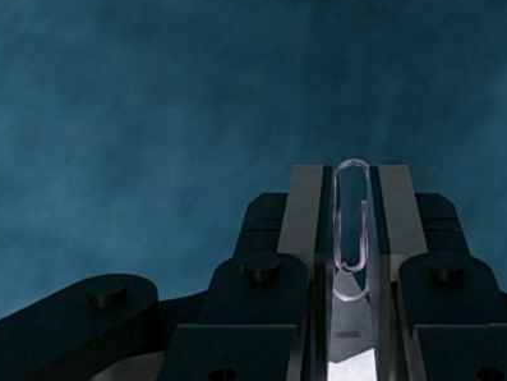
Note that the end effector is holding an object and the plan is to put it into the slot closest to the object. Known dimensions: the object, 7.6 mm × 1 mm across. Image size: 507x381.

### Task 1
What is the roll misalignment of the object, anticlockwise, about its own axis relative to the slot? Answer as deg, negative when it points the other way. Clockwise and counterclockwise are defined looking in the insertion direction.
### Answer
3

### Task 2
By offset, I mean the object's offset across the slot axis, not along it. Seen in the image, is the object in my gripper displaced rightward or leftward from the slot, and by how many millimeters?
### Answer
Rightward, 2.8 mm

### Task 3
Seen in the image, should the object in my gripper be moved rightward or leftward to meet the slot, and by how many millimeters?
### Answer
Leftward, 2.8 mm

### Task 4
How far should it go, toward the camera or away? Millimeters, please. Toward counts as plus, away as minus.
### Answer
+4.6 mm

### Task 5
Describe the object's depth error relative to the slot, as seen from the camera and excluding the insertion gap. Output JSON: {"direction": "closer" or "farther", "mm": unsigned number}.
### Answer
{"direction": "farther", "mm": 4.6}
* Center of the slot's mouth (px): (339, 335)
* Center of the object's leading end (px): (350, 301)
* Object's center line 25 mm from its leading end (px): (350, 179)
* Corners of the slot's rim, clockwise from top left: (315, 332), (362, 330), (362, 337), (314, 339)
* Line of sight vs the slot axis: 54°
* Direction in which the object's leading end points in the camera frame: [0.00, 0.93, 0.37]
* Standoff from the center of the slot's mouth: 3.6 mm
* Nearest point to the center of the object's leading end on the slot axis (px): (337, 318)
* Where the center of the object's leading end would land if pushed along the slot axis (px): (352, 317)
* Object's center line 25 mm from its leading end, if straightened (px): (337, 179)
